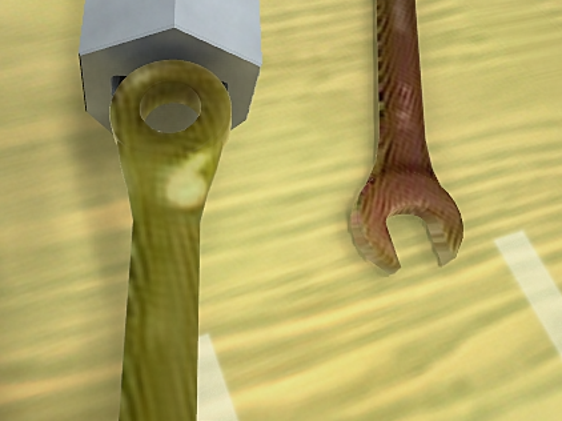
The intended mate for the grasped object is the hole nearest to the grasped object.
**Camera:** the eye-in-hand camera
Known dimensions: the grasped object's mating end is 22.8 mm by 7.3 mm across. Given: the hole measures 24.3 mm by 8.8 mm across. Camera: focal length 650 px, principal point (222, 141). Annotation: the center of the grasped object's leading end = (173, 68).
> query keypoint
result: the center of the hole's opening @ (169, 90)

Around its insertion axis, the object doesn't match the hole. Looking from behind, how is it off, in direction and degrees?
Counter-clockwise by 6°
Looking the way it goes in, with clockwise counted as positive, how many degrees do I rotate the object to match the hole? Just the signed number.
+6
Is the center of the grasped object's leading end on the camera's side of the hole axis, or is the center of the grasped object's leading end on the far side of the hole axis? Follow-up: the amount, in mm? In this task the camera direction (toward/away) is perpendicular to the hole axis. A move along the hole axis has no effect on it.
8.5 mm to the camera's side
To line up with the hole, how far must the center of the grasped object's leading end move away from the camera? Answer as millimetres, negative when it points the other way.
8.5
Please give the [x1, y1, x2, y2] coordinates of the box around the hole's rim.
[110, 74, 229, 105]
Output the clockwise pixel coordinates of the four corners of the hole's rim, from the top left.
(110, 74), (229, 81), (224, 105), (111, 98)
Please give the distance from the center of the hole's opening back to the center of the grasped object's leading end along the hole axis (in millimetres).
0.5
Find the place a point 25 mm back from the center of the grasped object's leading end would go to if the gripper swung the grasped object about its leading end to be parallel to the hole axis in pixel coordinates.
(169, 181)
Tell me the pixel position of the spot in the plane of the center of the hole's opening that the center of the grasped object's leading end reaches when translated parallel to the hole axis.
(173, 66)
